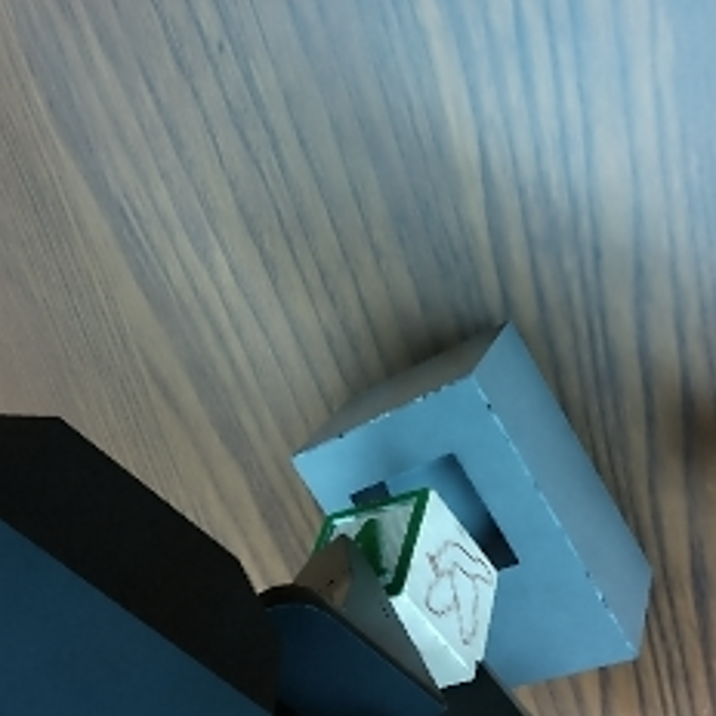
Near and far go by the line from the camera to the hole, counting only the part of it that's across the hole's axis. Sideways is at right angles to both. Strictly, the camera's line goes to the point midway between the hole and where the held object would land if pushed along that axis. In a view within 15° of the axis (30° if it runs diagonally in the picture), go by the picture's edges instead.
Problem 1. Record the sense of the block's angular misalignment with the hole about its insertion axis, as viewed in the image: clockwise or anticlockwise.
clockwise

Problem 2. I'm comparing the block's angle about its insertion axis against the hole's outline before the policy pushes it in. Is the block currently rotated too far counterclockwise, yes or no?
No.

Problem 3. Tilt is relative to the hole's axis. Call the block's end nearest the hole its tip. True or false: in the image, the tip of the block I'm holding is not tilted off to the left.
False

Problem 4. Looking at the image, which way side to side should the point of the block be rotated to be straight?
Right

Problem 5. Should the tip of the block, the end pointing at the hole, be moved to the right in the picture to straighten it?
Yes

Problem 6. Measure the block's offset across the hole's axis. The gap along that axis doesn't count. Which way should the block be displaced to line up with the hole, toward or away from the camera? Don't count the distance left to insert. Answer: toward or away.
away

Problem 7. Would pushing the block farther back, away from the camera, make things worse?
No

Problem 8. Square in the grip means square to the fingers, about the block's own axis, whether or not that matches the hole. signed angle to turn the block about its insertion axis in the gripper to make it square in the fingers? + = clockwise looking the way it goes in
-11°

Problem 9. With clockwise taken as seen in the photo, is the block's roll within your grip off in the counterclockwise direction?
No

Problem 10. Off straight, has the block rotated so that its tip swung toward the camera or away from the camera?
Toward the camera
